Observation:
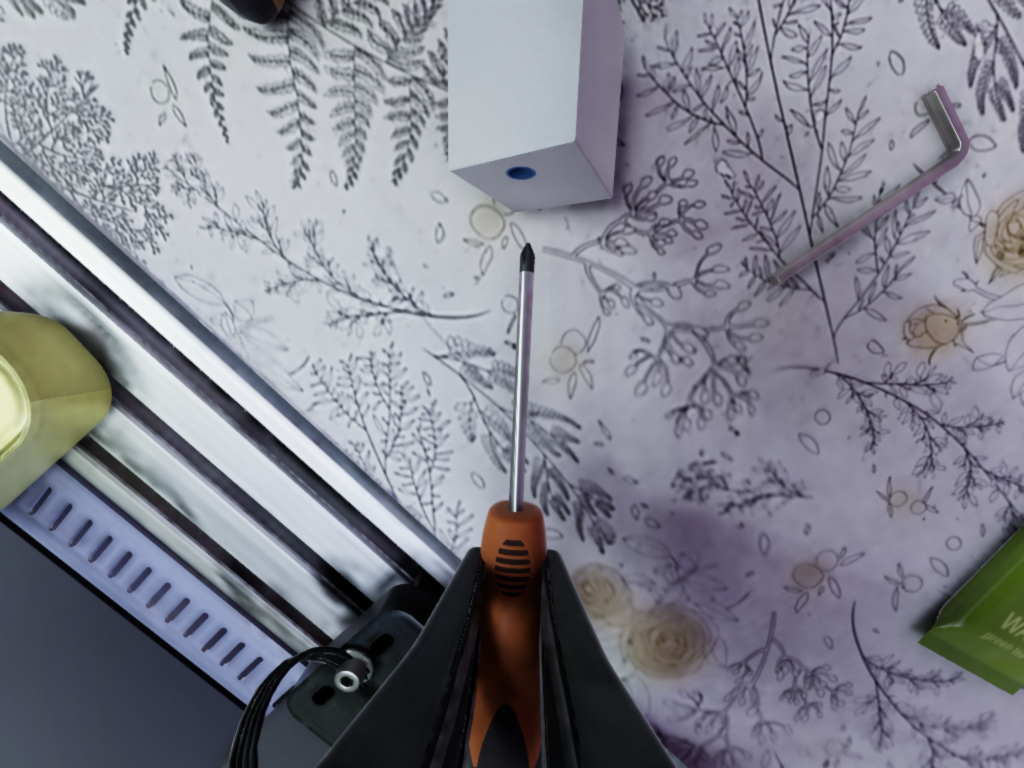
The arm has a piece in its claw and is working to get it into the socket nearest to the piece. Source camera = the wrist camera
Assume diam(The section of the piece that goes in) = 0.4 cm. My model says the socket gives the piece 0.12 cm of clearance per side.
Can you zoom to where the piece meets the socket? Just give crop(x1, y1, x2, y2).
crop(390, 40, 690, 340)
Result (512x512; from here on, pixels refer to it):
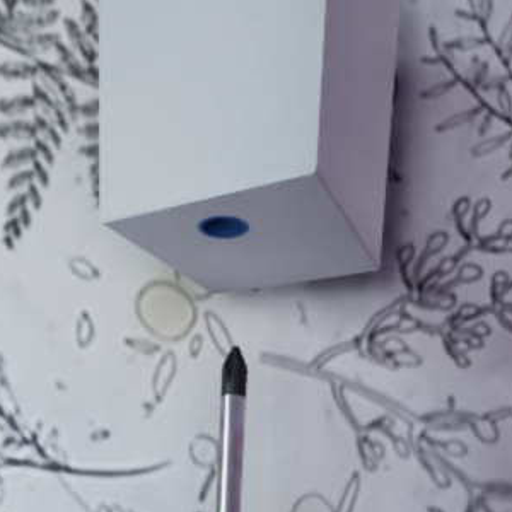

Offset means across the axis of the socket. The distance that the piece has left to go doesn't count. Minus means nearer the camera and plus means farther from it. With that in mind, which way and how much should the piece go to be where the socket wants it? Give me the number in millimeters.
+4 mm

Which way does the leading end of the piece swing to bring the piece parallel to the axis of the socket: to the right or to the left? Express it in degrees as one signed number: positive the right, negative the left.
-1

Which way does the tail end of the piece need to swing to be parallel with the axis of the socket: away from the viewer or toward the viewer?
away

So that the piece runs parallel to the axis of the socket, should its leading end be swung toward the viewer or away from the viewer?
toward

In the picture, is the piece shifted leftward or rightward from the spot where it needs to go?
It's shifted rightward.

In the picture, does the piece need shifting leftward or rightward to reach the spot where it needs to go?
It needs shifting leftward.

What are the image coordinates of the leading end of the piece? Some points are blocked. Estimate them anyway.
(235, 347)

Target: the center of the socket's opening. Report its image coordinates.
(223, 227)

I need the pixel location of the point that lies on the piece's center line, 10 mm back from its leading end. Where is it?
(232, 412)

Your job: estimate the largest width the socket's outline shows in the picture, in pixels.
41

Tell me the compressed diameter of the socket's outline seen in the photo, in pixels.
18

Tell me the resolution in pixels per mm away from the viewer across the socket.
2.8

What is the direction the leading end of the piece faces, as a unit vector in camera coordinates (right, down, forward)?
[0.05, -1.00, -0.06]

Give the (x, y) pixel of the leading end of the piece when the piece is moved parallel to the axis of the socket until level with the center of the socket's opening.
(240, 215)
